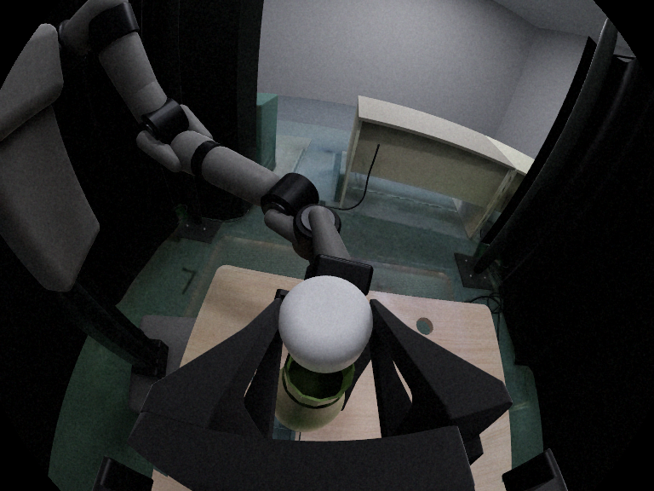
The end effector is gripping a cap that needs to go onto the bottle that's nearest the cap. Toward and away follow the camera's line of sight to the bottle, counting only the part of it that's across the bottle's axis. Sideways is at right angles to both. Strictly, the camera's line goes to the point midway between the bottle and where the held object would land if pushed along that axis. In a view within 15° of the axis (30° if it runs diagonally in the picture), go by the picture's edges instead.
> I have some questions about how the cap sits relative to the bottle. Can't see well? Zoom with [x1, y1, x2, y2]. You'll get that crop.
[210, 240, 440, 470]
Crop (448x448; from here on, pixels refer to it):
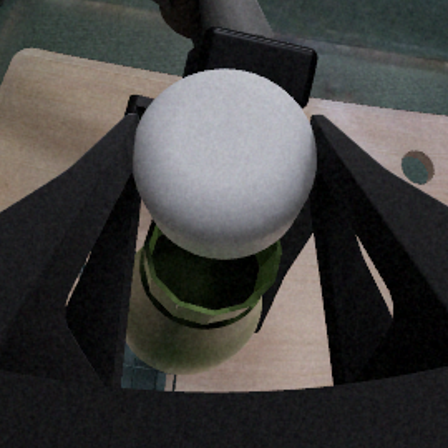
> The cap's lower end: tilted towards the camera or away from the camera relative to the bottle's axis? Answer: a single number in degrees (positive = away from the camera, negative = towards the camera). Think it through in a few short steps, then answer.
Lower end at [223, 180]
30 mm back along its center line: [226, 137]
If it were straight, that would be at [243, 128]
The difference has a component of 14.1 px towards the camera
At about 4.07 px/mm, that's 14.1 / 4.07 = 3.5 mm
Its tail end leans asin(3.5 / 30) = 7° that way, so its lower end points away from the camera
=> 7
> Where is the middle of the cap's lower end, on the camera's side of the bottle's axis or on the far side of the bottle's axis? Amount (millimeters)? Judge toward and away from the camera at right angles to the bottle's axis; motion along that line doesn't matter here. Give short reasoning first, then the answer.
Lower end at [223, 180], bottle at [214, 248]
Gap along the axis ≈ 8.8 mm
Pushed straight on, it lands at [219, 191]
Its miss has a component of 54.2 px away from the camera
Scale that way ≈ 3.36 px/mm
Offset = 54.2 / 3.36 = 16.1 mm
=> Far side, 16.1 mm
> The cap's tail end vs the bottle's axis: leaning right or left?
Left
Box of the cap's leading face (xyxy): [143, 108, 304, 259]
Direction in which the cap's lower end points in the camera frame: [-0.02, 0.61, 0.79]
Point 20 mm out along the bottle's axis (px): [224, 227]
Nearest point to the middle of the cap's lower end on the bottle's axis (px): [218, 239]
